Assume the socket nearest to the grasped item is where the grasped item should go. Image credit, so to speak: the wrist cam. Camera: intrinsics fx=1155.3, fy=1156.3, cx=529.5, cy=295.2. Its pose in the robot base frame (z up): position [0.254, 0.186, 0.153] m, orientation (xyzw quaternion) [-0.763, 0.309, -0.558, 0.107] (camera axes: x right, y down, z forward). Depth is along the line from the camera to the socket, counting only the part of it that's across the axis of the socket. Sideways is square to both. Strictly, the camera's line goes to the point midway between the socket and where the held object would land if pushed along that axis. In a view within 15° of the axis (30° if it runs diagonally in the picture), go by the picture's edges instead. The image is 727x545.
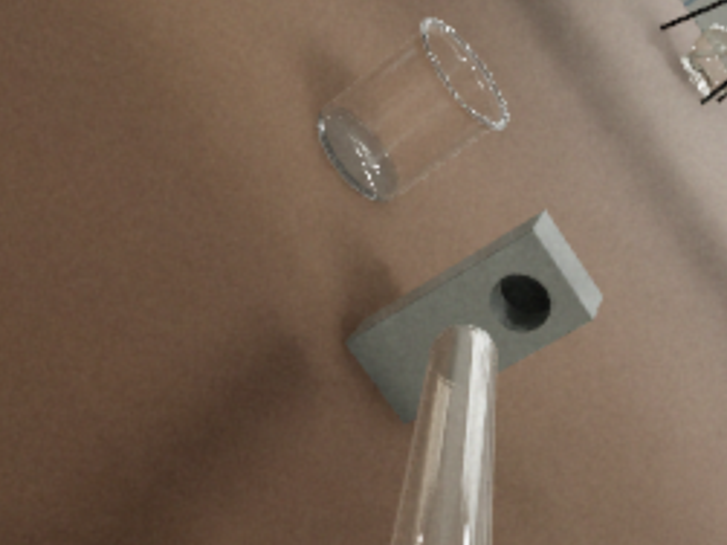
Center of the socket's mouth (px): (520, 303)
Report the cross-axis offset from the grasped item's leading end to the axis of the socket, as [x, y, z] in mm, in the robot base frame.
[0.0, -6.9, 1.1]
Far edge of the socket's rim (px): (506, 327)
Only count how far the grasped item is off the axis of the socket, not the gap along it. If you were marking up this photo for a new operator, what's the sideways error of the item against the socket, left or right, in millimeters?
Left, 7 mm
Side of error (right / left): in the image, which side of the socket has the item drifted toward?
Left
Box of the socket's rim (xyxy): [489, 274, 550, 332]
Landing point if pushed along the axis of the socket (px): (504, 287)
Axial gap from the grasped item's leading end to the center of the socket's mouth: 53 mm
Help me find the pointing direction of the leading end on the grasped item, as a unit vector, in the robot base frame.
[0.98, 0.05, -0.21]
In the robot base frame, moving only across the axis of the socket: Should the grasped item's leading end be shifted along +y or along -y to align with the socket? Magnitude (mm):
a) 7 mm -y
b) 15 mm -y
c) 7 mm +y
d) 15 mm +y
a
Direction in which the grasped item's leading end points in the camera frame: [-0.02, -0.28, 0.96]
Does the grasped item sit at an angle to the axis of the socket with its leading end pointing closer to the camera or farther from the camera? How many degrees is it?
10° farther
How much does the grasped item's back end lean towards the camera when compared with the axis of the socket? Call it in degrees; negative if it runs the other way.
10
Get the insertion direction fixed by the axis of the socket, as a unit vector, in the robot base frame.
[1.00, 0.00, 0.00]
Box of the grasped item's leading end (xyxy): [429, 323, 497, 388]
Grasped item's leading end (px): (463, 356)
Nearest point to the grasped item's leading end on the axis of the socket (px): (481, 374)
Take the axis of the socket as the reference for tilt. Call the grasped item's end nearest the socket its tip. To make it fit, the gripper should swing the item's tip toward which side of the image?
Right
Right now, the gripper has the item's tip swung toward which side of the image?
Left
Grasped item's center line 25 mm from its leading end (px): (459, 389)
